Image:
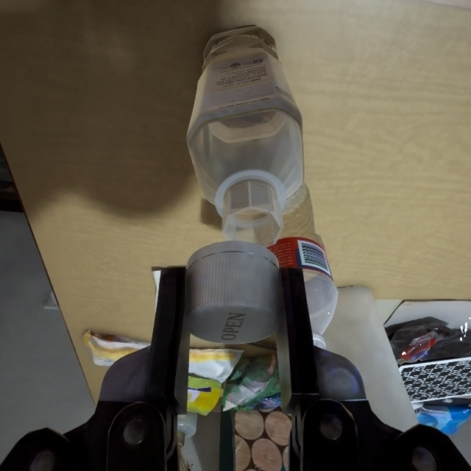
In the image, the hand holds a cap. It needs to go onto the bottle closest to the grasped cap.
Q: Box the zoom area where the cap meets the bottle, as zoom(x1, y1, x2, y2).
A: zoom(80, 130, 330, 380)
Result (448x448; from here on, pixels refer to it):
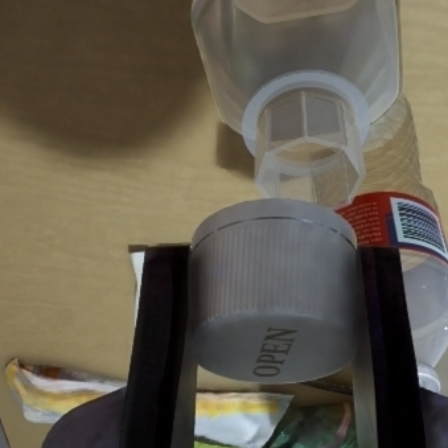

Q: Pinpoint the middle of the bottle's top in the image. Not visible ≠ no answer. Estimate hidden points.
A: (310, 179)

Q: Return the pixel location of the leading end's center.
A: (274, 247)

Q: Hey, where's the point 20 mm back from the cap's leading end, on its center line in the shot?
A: (274, 347)

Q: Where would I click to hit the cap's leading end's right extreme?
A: (356, 245)

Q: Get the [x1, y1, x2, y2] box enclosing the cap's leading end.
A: [191, 198, 356, 286]

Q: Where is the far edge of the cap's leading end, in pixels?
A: (277, 286)

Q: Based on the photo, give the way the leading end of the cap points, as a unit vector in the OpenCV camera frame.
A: [0.00, -0.79, 0.61]

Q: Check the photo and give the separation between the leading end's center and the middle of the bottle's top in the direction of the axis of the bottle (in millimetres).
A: 27.6 mm

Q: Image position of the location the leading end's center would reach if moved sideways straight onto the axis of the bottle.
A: (316, 273)

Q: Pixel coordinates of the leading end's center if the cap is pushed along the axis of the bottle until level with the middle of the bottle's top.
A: (274, 153)

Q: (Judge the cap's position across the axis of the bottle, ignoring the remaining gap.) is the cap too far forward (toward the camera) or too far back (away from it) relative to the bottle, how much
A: too far forward, 8.2 mm

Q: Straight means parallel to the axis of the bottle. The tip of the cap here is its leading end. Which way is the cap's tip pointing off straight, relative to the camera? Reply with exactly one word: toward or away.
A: toward

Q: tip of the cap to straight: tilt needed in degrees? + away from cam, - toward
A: +9°
